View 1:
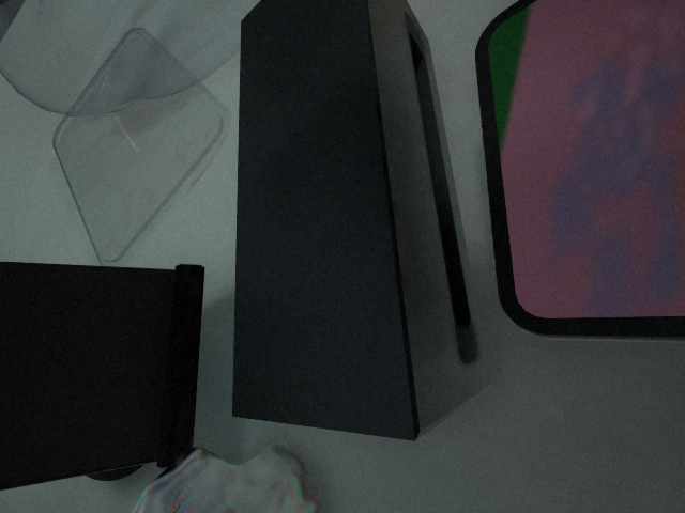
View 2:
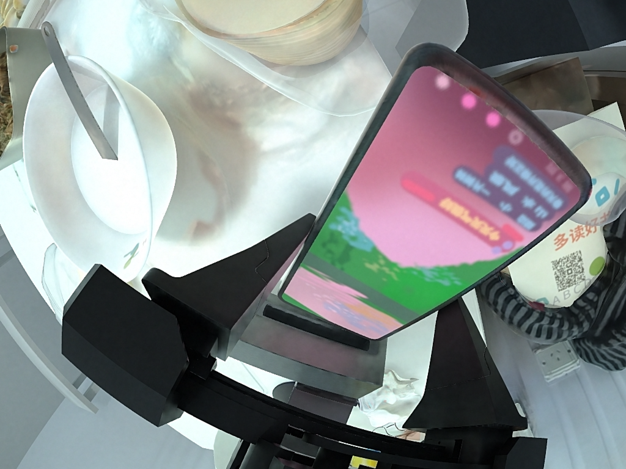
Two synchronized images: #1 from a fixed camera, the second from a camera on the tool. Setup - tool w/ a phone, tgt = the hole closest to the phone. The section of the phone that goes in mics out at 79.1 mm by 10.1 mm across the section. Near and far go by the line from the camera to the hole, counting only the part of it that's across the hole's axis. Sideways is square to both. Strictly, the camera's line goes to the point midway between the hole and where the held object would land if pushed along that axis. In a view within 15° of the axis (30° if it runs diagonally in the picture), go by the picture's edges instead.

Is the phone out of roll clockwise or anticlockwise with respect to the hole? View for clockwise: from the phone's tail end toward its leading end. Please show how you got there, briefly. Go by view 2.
Across its leading end, its midline runs from (282,295) to (373,335)
Matched to the hole, that would run from (281,297) to (373,333)
So it's rolled about 3° clockwise
Answer: Clockwise

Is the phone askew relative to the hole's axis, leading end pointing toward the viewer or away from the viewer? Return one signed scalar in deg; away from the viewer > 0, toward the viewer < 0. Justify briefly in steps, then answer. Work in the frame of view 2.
Leading end at (329,317)
50 mm back along its center line: (362,287)
If it were straight, that would be at (358,274)
The difference has a component of 7.3 px toward the viewer
At about 1.33 px/mm, that's 7.3 / 1.33 = 5.5 mm
Its tail end leans asin(5.5 / 50) = 6° that way, so its leading end points away from the viewer
Answer: 6

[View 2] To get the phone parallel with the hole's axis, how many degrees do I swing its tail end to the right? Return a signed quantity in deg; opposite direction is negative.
-7

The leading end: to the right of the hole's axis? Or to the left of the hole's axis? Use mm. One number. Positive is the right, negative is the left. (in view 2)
1.6

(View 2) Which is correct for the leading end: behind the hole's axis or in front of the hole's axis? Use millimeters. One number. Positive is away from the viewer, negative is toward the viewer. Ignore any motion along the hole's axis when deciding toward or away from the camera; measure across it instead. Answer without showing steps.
6.2
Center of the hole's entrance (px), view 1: (437,166)
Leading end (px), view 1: (489,171)
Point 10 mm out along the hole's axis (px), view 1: (478,150)
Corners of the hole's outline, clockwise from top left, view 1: (408,28), (424,56), (471,328), (456,328)
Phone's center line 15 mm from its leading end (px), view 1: (563,146)
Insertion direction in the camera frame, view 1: [-0.80, 0.21, 0.57]
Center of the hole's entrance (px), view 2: (318,328)
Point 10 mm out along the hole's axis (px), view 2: (322,322)
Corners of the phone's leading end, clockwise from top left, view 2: (284,289), (374,330), (371,341), (279,301)
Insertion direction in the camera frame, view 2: [-0.28, 0.69, 0.67]
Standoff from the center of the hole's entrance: 10.7 mm
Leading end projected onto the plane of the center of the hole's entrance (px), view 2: (324,323)
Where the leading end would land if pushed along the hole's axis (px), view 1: (446,186)

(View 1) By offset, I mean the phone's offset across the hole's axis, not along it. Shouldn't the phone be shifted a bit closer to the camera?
Yes

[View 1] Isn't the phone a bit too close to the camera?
No
